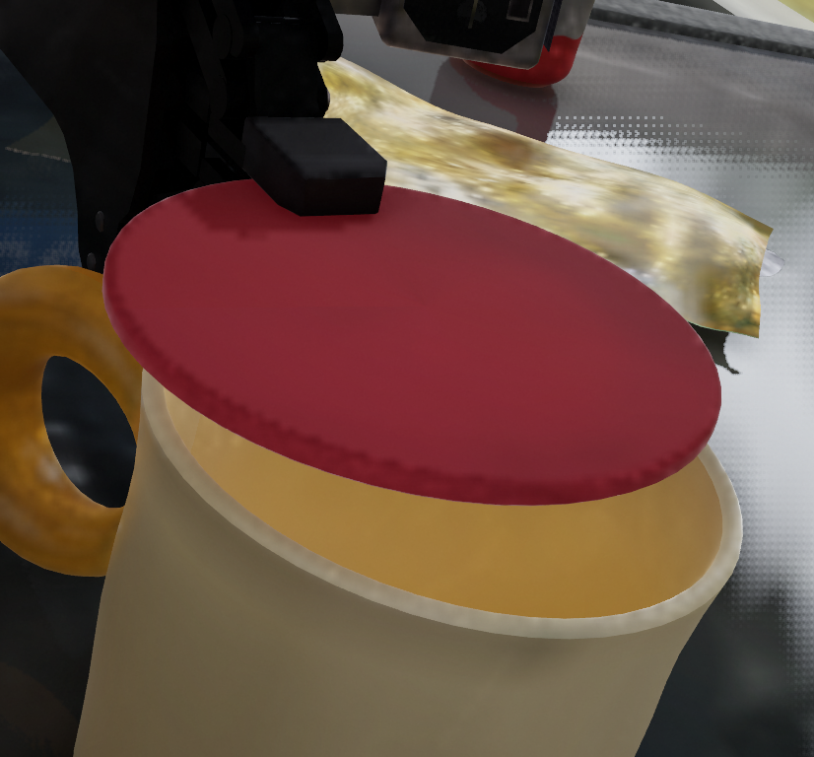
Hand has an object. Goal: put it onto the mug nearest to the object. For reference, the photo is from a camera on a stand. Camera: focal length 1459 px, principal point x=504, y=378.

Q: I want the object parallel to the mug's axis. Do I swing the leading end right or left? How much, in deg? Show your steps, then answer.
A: Leading end at x=419, y=326
10 mm back along its center line: x=434, y=265
If it were straight, that would be at x=439, y=266
The difference has a component of 4.3 px left
At about 7.07 px/mm, that's 4.3 / 7.07 = 0.6 mm
Its rear end leans asin(0.6 / 10) = 3° that way, so its leading end points right
=> 3° left
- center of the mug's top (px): x=455, y=423
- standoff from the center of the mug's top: 13.9 mm
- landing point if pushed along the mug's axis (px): x=394, y=406
